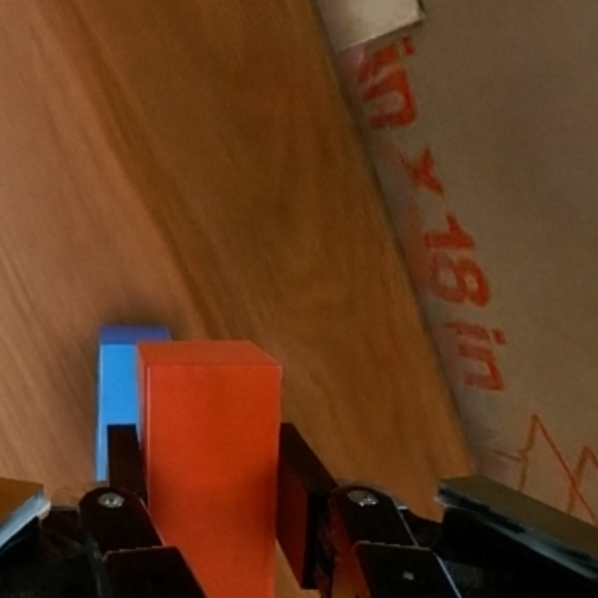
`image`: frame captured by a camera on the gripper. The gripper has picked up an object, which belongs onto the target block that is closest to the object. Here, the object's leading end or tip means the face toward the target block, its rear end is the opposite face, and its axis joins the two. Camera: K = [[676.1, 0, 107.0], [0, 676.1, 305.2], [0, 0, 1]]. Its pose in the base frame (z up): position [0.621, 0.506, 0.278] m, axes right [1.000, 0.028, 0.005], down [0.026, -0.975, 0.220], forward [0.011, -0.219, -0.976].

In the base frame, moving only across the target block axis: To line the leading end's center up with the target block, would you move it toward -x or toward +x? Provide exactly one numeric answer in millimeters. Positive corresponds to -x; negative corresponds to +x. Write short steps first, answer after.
Move to the right ≈ -15.5 mm, along [0.98, 0.22, 0.00]
Move away from the viewer ≈ 22.6 mm, along [0.22, -0.98, 0.00]
x: -15.5 × 0.98 + 22.6 × 0.22 = -10.2 mm
=> 10.2

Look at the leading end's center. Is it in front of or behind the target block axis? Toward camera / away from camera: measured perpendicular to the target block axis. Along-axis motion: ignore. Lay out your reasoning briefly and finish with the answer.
Leading end at (191, 454), target block at (134, 418)
Gap along the axis ≈ 86.1 mm
Pushed straight on, it lands at (163, 356)
Its miss has a component of 55.4 px toward the viewer
Scale that way ≈ 2.45 px/mm
Offset = 55.4 / 2.45 = 22.6 mm
=> in front

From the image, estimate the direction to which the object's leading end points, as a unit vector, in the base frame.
[-0.01, -0.10, -0.99]

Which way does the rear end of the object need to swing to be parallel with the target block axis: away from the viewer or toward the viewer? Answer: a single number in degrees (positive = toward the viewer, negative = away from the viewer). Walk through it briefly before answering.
If it were straight, the object would be seen about 26° from end-on
It's seen about 21° from end-on
Its rear end leans 26 - 21 = 5° toward the viewer, so its leading end points away from the viewer
=> -5

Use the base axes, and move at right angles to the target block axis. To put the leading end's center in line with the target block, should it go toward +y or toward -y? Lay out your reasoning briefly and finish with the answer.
Move to the right ≈ -15.5 mm, along [0.98, 0.22, 0.00]
Move away from the viewer ≈ 22.6 mm, along [0.22, -0.98, 0.00]
y: -15.5 × 0.22 + 22.6 × -0.98 = -25.6 mm
=> -y

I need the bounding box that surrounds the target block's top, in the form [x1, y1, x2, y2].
[95, 342, 175, 490]

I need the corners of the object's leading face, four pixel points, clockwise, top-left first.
(135, 340), (251, 339), (245, 563), (134, 564)

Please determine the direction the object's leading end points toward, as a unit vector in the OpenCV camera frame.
[-0.01, -0.12, 0.99]

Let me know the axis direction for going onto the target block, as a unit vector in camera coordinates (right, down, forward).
[0.00, -0.22, 0.98]

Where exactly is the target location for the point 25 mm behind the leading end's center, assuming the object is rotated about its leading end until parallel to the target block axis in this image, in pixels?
(205, 502)
